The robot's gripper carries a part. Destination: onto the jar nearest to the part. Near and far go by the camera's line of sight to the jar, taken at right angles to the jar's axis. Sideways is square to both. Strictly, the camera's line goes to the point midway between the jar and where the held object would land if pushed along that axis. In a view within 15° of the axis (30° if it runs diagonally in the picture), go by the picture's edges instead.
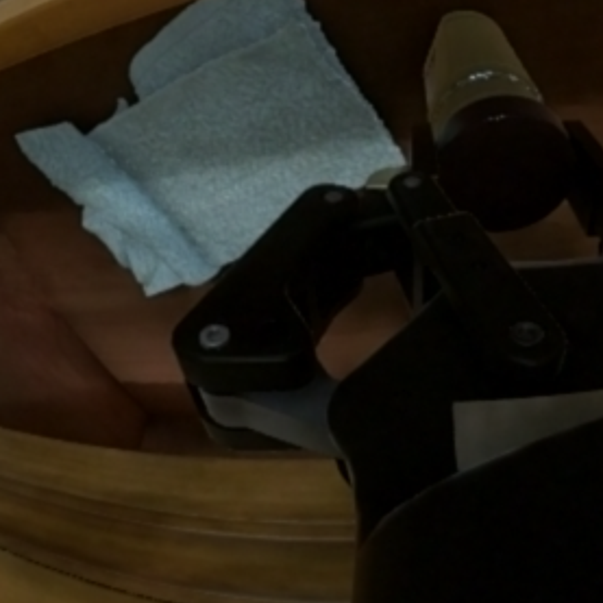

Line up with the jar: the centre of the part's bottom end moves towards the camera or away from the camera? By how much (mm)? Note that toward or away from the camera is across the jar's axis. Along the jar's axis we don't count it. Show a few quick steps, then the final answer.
Leading end at x=500, y=156, jar at x=495, y=143
Gap along the axis ≈ 9.4 mm
Pushed straight on, it lands at x=495, y=141
Its miss has a component of 2.2 px towards the camera
Scale that way ≈ 2.57 px/mm
Offset = 2.2 / 2.57 = 0.9 mm
So: away, 0.9 mm
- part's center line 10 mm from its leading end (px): x=505, y=175
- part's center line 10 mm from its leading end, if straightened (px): x=505, y=173
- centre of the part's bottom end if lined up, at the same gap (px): x=500, y=158
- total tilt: 3°
